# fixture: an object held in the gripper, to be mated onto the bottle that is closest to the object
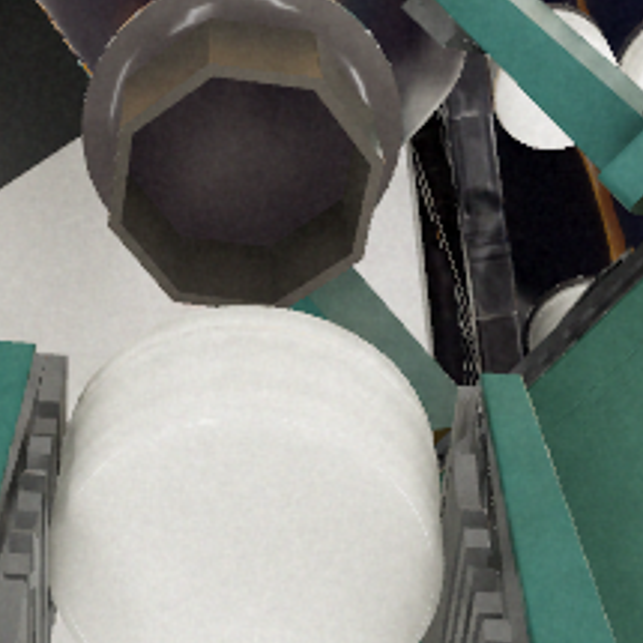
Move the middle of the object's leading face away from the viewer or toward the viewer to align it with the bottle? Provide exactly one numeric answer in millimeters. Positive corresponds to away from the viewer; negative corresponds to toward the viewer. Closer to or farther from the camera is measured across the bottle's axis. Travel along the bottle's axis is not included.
-14.7
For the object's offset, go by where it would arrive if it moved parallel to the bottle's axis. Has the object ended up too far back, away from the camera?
Yes
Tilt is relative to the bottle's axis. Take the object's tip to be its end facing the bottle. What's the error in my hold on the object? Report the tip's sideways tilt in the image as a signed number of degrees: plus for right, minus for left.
4°
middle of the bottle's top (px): [243, 195]
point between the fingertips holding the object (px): [249, 464]
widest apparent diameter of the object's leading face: 368 px
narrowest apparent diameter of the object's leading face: 299 px
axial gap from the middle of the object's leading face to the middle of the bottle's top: 31.1 mm
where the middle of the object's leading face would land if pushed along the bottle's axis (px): [239, 310]
